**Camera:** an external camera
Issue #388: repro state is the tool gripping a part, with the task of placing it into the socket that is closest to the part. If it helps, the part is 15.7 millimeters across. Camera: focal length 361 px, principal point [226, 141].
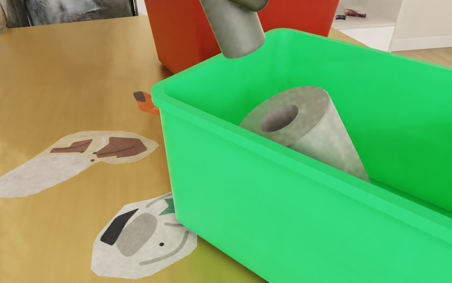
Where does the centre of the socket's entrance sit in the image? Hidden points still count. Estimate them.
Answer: [278, 118]
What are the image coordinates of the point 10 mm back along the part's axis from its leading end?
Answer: [234, 23]
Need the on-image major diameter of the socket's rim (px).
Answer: 42 px
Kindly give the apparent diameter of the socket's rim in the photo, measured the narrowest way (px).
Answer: 20 px
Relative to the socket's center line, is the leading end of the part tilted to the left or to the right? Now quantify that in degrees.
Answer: left, 8°
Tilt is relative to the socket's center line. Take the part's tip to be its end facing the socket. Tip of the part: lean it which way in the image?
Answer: Right
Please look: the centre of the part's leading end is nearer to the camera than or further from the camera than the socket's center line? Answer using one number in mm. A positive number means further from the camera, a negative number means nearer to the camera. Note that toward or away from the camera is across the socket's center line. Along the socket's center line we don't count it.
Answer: -3.5
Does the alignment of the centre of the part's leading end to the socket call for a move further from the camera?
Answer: yes
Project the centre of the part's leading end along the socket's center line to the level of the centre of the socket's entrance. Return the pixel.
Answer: [285, 119]
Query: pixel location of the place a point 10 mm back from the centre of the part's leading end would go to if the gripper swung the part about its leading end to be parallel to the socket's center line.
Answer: [231, 25]
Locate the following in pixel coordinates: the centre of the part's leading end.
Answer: [245, 50]
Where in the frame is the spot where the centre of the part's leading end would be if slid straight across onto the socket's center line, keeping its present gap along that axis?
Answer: [239, 50]
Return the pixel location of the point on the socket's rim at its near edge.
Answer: [284, 127]
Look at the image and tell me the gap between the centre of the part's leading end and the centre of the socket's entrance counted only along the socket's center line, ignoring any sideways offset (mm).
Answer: 32.0 mm
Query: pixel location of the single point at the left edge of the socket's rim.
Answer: [260, 128]
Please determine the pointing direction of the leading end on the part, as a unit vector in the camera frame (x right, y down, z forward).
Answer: [0.39, 0.79, 0.48]
